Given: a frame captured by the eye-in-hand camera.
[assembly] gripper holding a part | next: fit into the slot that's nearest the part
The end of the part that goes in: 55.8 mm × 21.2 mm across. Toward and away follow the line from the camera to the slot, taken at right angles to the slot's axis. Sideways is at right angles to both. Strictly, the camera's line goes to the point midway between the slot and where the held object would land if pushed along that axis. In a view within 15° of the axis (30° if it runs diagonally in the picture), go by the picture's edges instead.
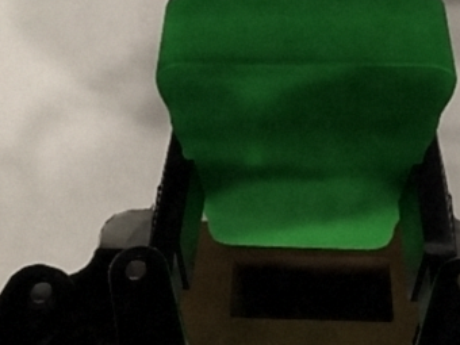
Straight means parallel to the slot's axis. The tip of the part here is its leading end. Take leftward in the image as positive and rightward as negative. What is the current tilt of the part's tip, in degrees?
8.7°
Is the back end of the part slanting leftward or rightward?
It slants rightward.
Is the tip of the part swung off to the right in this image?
No.
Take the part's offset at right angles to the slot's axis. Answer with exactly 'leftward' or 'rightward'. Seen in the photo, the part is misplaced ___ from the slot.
rightward
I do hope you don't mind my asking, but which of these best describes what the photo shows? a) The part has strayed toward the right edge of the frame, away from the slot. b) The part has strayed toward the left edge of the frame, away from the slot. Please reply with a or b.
a
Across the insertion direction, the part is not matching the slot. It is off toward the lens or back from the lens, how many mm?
Back from the lens, 15.4 mm.
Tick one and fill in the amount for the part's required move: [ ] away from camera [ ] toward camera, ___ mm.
Toward camera, 15.4 mm
